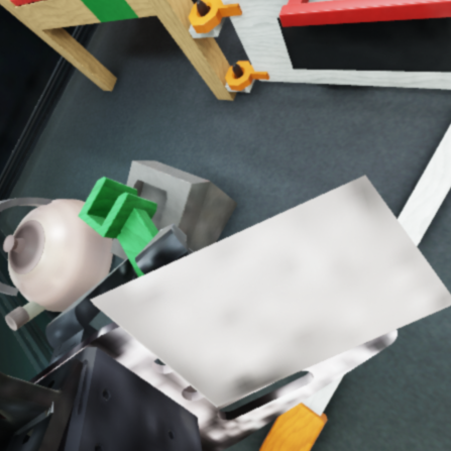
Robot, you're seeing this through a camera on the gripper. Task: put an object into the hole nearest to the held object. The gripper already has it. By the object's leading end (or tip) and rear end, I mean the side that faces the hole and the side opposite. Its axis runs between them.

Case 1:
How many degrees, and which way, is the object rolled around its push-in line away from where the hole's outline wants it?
10° clockwise.

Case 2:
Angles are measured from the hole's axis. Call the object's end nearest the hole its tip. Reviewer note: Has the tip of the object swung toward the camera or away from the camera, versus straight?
The tip has swung 7° away from the camera.

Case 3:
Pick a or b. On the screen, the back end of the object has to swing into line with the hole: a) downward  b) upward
a

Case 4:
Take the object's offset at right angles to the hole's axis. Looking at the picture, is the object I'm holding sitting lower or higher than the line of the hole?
lower
